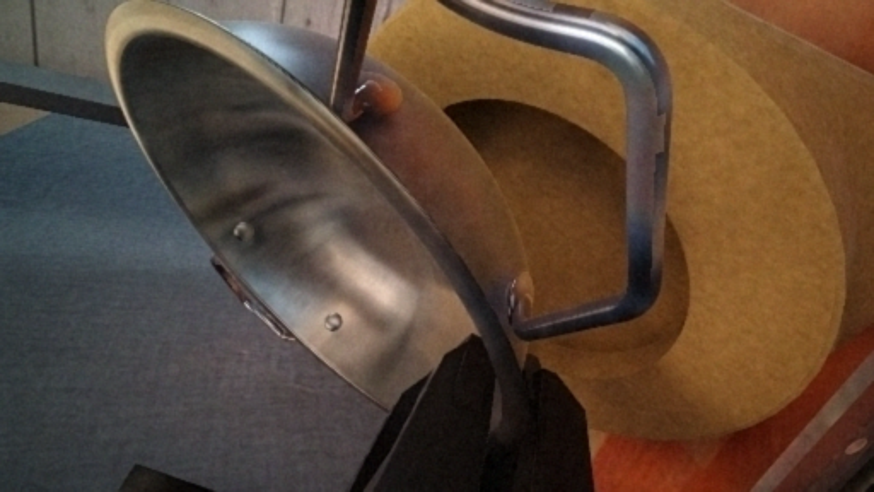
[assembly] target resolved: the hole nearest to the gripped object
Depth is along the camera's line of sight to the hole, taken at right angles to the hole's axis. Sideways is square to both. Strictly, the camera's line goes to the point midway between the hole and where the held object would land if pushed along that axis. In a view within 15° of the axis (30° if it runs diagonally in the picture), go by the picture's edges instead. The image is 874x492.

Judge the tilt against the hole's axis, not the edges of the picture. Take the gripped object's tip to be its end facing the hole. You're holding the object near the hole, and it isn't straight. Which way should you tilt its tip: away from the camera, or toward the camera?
away
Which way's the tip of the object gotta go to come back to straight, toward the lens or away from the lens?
Away
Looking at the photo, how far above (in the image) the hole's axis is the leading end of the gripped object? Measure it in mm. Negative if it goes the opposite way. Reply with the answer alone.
29.5
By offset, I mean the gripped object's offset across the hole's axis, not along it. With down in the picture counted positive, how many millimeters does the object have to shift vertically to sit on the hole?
29.5 mm
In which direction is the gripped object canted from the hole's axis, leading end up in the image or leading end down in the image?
Up
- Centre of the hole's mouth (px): [513, 256]
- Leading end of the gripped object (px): [400, 191]
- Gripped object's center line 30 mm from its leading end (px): [300, 278]
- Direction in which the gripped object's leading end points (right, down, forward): [0.60, -0.62, 0.50]
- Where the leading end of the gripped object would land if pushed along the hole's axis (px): [445, 160]
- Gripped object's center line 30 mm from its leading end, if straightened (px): [294, 267]
